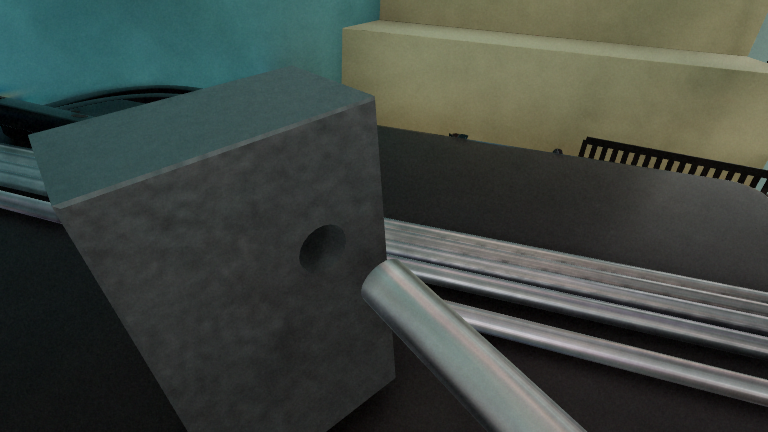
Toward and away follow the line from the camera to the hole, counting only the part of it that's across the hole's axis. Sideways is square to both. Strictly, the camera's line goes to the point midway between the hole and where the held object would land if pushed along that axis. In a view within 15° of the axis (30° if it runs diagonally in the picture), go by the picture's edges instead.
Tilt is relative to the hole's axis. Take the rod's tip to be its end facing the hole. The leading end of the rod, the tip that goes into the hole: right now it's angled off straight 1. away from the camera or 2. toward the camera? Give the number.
2
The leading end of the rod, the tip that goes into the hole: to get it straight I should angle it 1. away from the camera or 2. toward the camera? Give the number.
1
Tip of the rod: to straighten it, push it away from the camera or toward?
Away
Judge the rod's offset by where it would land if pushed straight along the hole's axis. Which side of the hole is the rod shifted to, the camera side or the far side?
The far side, 2.6 mm.
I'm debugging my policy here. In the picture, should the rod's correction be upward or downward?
Downward
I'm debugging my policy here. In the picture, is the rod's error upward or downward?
Upward
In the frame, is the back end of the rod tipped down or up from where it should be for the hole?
down
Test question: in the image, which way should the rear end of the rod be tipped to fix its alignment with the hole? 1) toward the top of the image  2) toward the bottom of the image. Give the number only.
1
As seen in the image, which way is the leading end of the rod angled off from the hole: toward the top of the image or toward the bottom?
top
